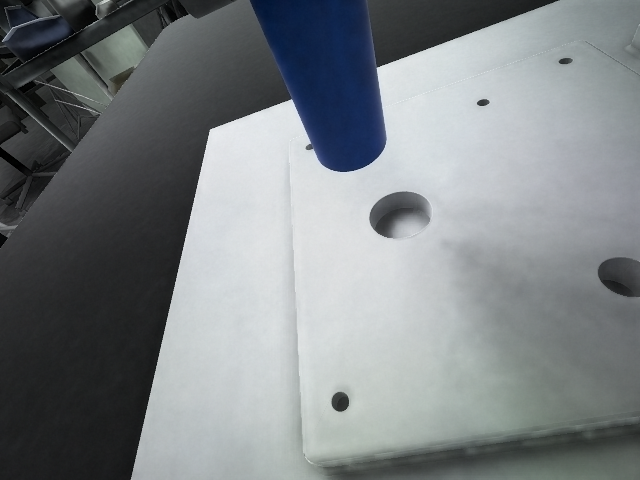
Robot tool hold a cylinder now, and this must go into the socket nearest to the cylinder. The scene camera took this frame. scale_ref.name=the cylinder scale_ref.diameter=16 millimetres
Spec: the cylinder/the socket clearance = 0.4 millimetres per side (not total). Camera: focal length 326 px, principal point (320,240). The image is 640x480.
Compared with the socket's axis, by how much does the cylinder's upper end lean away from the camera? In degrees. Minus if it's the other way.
-10
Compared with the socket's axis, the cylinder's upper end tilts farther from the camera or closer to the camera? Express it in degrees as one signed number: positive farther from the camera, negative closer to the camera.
-10
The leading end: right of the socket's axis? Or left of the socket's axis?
Left
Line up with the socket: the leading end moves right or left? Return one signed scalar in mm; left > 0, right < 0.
-8
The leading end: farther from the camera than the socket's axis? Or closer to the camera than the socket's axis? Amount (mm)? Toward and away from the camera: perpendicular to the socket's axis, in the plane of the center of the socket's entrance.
0 mm
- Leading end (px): (350,144)
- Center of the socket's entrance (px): (399,213)
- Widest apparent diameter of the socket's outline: 63 px
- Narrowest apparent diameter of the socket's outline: 46 px
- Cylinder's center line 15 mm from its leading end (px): (334,88)
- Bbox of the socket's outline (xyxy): [370, 191, 431, 238]
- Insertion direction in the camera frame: [0.31, 0.58, 0.75]
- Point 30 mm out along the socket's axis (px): (382,123)
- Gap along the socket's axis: 28 mm
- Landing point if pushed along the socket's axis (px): (373,221)
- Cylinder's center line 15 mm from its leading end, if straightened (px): (331,80)
